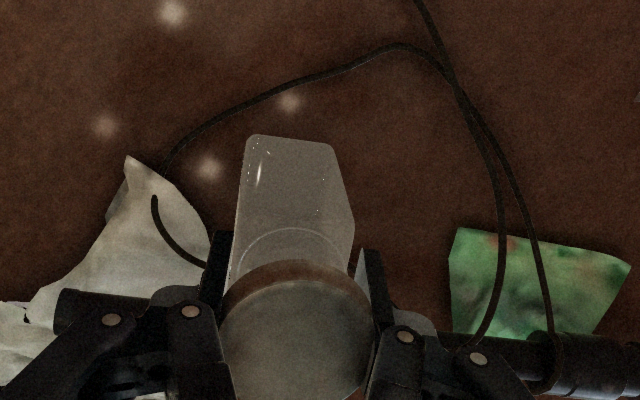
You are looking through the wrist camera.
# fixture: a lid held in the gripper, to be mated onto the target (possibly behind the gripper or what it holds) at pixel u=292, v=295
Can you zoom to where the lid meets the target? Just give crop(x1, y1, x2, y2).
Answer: crop(150, 120, 430, 400)
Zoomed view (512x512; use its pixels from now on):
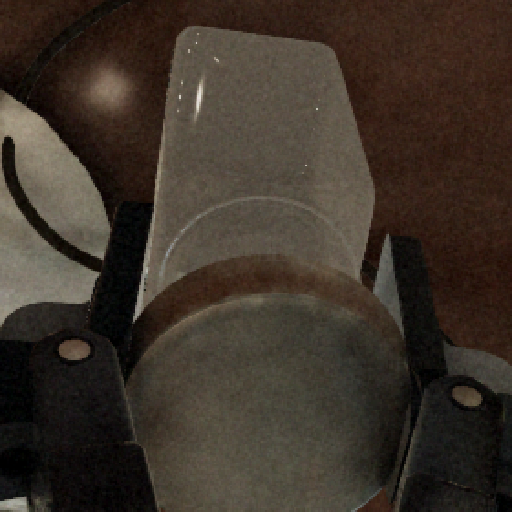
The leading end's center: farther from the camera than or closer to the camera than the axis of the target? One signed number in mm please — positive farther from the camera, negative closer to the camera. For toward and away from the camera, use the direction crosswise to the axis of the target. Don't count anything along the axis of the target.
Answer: -7.7
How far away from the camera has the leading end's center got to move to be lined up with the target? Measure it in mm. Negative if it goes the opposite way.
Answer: 7.7
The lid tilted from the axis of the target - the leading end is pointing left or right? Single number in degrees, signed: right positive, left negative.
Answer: 0
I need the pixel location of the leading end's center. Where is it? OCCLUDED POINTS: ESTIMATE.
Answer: (263, 381)
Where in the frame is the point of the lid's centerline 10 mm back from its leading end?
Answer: (265, 421)
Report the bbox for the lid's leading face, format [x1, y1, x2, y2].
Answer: [117, 253, 408, 496]
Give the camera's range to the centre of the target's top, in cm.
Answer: 20.7 cm
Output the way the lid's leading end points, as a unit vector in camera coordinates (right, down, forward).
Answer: [-0.06, -0.40, 0.91]
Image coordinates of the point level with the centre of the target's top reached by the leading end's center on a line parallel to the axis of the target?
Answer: (261, 283)
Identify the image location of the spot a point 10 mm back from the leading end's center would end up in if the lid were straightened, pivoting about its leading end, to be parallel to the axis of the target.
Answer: (264, 421)
